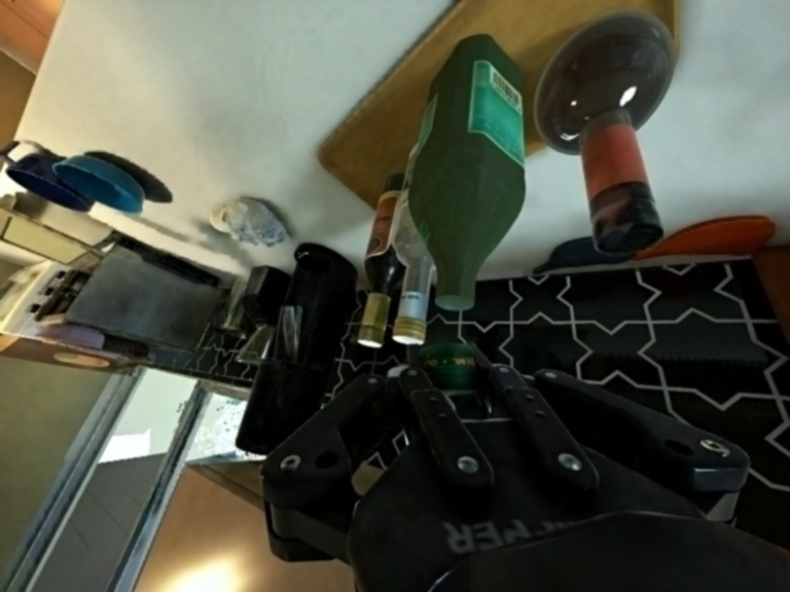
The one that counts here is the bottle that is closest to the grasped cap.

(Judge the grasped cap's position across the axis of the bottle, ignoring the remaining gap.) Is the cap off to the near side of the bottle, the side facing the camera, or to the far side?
near
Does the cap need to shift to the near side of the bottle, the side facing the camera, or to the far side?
far
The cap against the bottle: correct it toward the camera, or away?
away
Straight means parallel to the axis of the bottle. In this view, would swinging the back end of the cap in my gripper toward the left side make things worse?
No
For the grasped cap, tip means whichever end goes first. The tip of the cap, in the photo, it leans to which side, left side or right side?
left
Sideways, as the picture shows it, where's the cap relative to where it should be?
Too far left
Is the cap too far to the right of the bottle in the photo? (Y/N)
N
